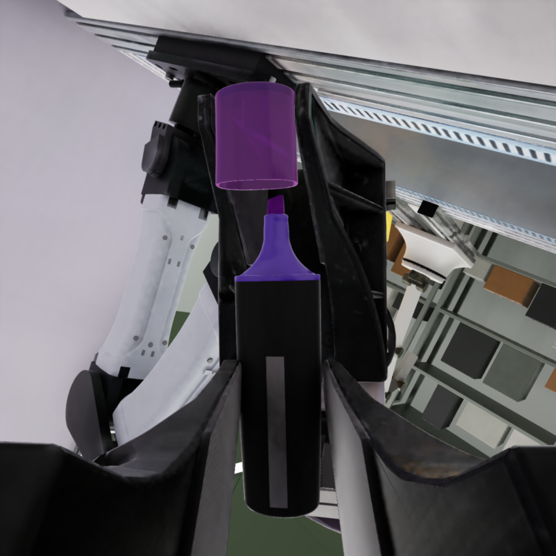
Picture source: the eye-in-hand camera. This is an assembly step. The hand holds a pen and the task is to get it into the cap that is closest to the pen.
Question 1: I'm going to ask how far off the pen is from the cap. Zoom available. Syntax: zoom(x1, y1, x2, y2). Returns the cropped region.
zoom(170, 130, 380, 340)
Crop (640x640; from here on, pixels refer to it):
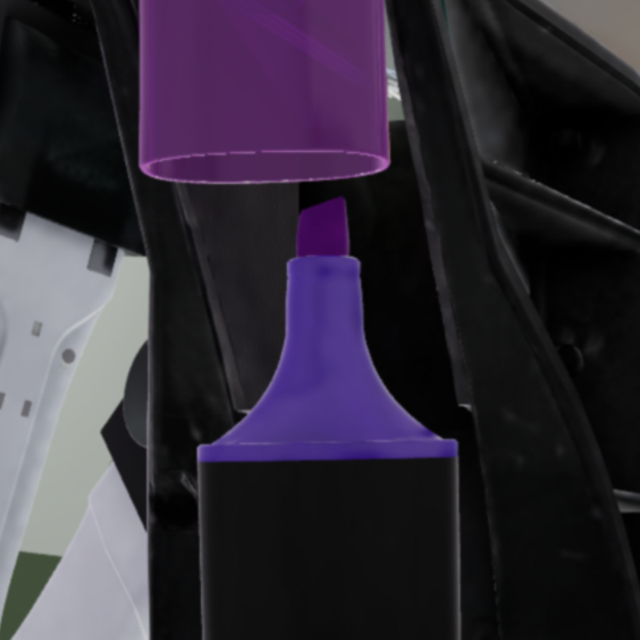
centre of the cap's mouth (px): [265, 167]
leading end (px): [323, 197]
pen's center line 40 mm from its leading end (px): [330, 575]
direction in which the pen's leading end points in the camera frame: [-0.02, -1.00, 0.00]
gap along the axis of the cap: 3.8 mm
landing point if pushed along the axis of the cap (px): [322, 161]
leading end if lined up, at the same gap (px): [265, 203]
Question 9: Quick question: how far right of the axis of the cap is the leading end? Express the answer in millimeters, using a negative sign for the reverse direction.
6.1
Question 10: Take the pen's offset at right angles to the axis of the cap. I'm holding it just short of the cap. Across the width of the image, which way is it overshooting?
To the right.
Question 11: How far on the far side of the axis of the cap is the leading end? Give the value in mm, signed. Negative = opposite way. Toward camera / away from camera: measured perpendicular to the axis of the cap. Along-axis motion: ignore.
-2.9
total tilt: 0°
